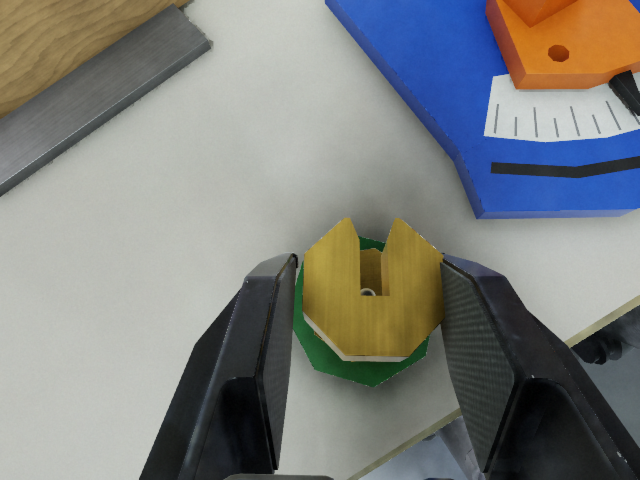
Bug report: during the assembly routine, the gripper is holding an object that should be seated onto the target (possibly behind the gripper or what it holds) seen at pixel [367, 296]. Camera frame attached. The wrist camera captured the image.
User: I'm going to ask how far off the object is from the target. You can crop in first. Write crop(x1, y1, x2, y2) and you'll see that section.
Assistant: crop(300, 180, 520, 400)
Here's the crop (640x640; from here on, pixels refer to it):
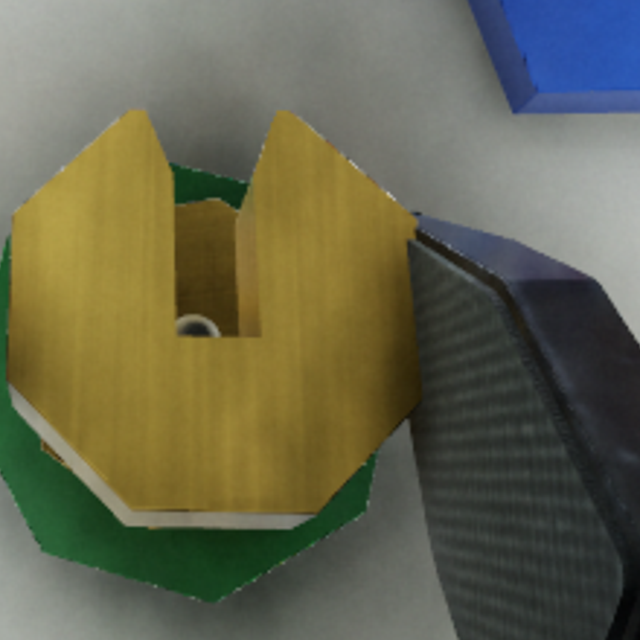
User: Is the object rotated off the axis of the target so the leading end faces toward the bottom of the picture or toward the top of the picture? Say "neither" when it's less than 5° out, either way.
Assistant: Down
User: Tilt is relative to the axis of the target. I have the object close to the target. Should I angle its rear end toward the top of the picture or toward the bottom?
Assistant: Bottom
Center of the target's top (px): (195, 337)
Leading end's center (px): (201, 334)
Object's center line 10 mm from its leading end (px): (213, 305)
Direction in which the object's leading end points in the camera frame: [0.02, 0.38, 0.92]
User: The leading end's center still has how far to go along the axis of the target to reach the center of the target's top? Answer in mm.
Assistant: Hard to tell from nearly end-on: probably 0 to 7 mm. A side view would help.
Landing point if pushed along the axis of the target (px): (199, 338)
